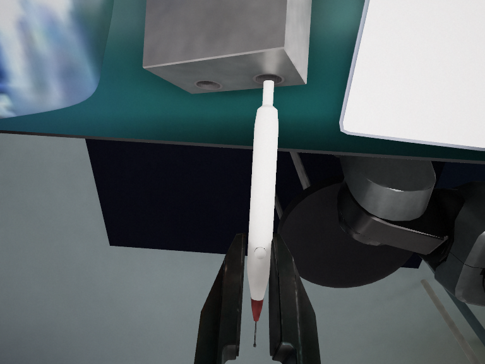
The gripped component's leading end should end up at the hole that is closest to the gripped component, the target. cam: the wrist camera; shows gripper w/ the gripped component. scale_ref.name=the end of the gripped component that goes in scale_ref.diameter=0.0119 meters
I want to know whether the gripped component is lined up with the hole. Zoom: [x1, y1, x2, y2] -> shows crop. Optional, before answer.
[190, 40, 320, 170]
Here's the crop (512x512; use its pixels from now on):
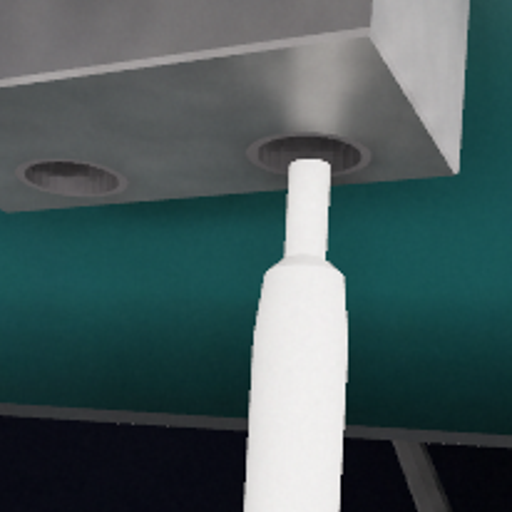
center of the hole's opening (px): (308, 156)
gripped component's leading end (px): (310, 166)
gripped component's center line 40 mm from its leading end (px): (292, 479)
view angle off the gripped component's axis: 69.9°
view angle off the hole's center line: 70.1°
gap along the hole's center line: 2 mm
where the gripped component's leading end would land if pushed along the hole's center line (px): (311, 150)
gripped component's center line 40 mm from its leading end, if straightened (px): (290, 479)
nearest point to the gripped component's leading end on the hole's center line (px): (307, 172)
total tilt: 0.8°
